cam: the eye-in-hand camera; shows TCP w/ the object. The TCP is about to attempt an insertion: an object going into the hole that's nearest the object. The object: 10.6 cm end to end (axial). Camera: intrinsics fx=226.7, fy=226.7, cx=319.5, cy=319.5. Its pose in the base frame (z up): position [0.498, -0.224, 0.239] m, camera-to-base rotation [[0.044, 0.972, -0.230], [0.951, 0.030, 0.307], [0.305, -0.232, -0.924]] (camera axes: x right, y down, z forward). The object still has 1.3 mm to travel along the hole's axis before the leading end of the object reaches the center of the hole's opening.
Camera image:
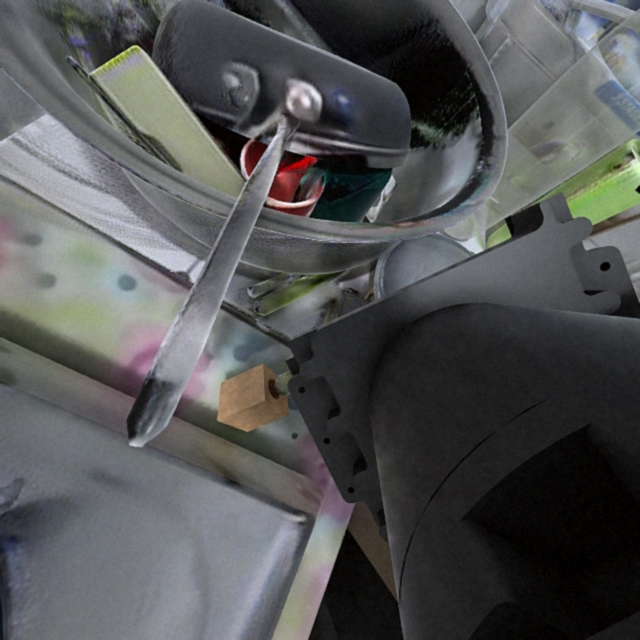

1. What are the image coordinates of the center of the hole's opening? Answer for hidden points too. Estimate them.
(273, 388)
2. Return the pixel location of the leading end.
(276, 387)
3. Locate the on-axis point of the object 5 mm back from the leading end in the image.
(282, 385)
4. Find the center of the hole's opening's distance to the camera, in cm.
18.4 cm
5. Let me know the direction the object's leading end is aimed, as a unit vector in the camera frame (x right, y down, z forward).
[-0.90, 0.42, 0.14]
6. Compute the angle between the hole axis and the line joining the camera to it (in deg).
64
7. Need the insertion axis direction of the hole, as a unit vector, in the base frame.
[0.33, -0.79, -0.51]
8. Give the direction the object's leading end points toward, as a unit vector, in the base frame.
[0.33, -0.80, -0.50]
